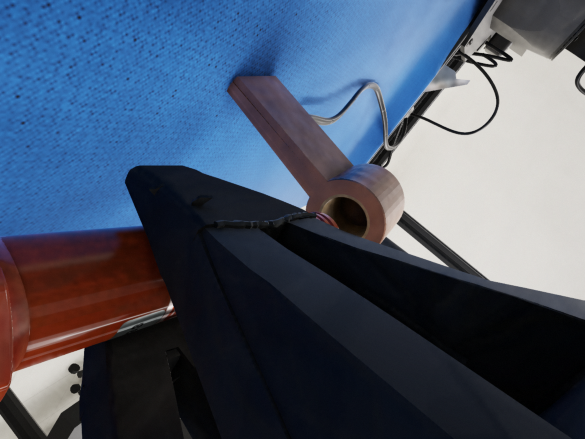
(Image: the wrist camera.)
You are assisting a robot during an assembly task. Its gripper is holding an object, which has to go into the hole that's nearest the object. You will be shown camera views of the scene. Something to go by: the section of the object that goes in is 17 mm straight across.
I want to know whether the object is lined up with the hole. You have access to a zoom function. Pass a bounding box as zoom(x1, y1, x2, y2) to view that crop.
zoom(270, 130, 430, 290)
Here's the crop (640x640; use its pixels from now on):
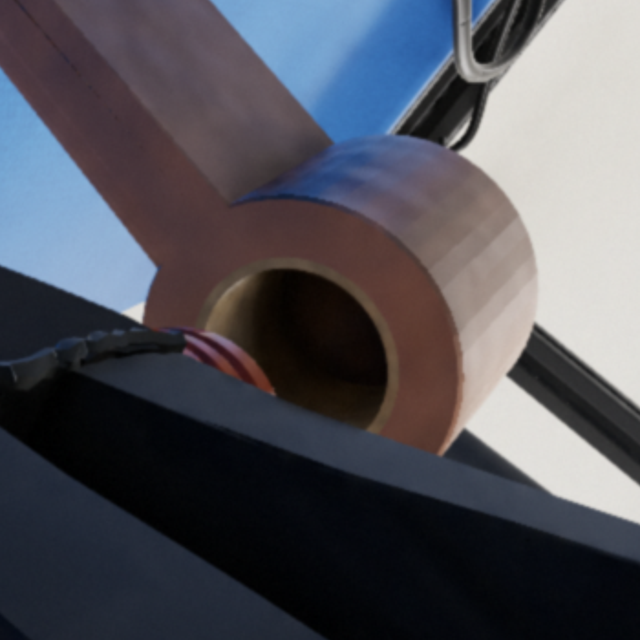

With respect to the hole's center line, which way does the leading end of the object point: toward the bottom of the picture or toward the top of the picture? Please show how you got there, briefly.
Leading end at [188, 438]
10 mm back along its center line: [121, 451]
If it were straight, that would be at [131, 486]
The difference has a component of 31.2 px toward the top of the picture
At about 13.06 px/mm, that's 31.2 / 13.06 = 2.4 mm
Its tail end leans asin(2.4 / 10) = 14° that way, so its leading end points toward the bottom of the picture
Answer: Down

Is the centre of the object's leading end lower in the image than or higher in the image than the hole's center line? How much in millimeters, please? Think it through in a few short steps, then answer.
Leading end at [188, 438], hole at [292, 363]
Gap along the axis ≈ 32.9 mm
Pushed straight in, it lands at [333, 316]
Its miss has a component of 53.5 px toward the top of the picture
Scale that way ≈ 10.14 px/mm
Offset = 53.5 / 10.14 = 5.3 mm
Answer: Higher, 5.3 mm

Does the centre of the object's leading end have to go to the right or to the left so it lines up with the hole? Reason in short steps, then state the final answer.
Leading end at [188, 438], hole at [292, 363]
Gap along the axis ≈ 32.9 mm
Pushed straight in, it lands at [333, 316]
Its miss has a component of 39.0 px to the right
Scale that way ≈ 10.29 px/mm
Offset = 39.0 / 10.29 = 3.8 mm
Answer: Left

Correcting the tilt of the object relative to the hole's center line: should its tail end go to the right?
Yes
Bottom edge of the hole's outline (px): [288, 453]
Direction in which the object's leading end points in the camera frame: [0.52, -0.05, 0.85]
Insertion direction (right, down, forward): [0.46, -0.30, 0.84]
